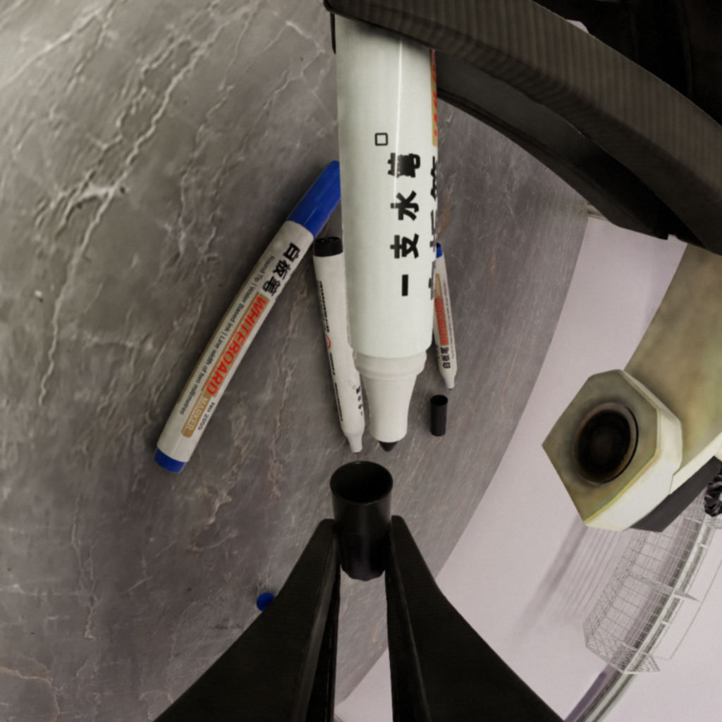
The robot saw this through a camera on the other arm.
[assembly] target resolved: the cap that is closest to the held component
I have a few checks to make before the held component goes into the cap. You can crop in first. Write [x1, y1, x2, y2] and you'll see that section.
[270, 340, 530, 600]
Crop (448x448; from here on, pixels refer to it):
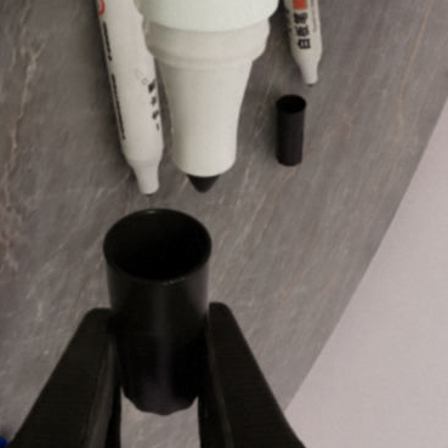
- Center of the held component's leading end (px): [203, 190]
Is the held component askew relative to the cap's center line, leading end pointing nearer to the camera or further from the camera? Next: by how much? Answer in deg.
Further, 1.6°
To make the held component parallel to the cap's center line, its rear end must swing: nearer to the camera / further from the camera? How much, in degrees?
Further, 1.6°
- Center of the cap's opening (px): [157, 243]
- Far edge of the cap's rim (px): [158, 211]
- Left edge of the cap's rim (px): [109, 243]
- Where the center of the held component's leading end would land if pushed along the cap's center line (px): [201, 259]
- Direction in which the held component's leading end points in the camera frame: [0.03, 0.89, 0.46]
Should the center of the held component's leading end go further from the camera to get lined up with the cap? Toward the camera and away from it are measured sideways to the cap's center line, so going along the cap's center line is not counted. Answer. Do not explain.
Yes
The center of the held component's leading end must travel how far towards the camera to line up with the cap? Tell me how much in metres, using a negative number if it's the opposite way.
-0.0031
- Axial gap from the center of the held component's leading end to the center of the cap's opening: 0.0115 m
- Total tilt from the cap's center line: 1.6°
